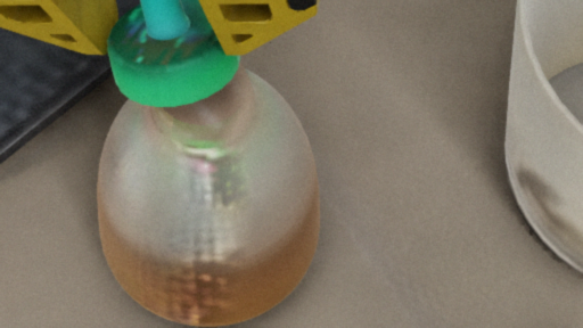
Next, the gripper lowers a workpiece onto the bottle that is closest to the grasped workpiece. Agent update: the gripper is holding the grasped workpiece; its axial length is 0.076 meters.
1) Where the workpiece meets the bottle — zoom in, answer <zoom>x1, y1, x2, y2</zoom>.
<zoom>100, 0, 340, 240</zoom>
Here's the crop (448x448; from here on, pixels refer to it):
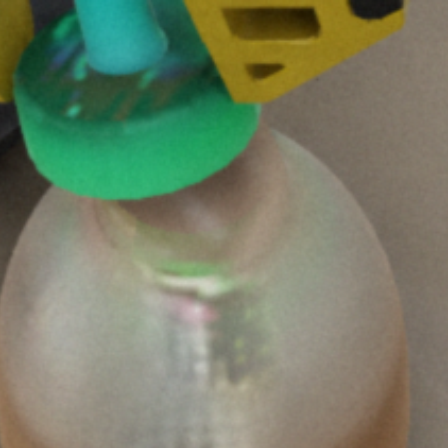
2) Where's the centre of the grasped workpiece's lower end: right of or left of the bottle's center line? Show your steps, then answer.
Bottom at (145, 126), bottle at (189, 157)
Gap along the axis ≈ 6.1 mm
Pushed straight on, it lands at (147, 151)
Its miss has a component of 41.0 px left
Scale that way ≈ 7.31 px/mm
Offset = 41.0 / 7.31 = 5.6 mm
Final answer: Left
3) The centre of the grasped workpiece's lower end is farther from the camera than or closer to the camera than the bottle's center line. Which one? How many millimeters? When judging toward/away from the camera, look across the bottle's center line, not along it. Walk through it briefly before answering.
Bottom at (145, 126), bottle at (189, 157)
Gap along the axis ≈ 6.1 mm
Pushed straight on, it lands at (147, 151)
Its miss has a component of 9.9 px farther from the camera
Scale that way ≈ 6.13 px/mm
Offset = 9.9 / 6.13 = 1.6 mm
Final answer: Farther, 1.6 mm
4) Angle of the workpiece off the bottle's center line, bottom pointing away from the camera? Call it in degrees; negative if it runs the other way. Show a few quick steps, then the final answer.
If it were straight, the workpiece would be seen about 34° from end-on
It's seen about 53° from end-on
Its back end leans 53 - 34 = 19° farther from the camera, so its bottom points closer to the camera
Final answer: -19
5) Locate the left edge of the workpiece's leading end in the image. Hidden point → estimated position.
(28, 147)
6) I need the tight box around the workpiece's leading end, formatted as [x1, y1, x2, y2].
[28, 54, 262, 203]
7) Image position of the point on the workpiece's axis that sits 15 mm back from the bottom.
(123, 36)
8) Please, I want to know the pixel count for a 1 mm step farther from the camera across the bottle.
6.1
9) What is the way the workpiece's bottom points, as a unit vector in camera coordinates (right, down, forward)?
[0.12, 0.73, 0.68]
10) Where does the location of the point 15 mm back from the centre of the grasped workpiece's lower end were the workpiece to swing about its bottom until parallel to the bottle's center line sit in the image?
(138, 62)
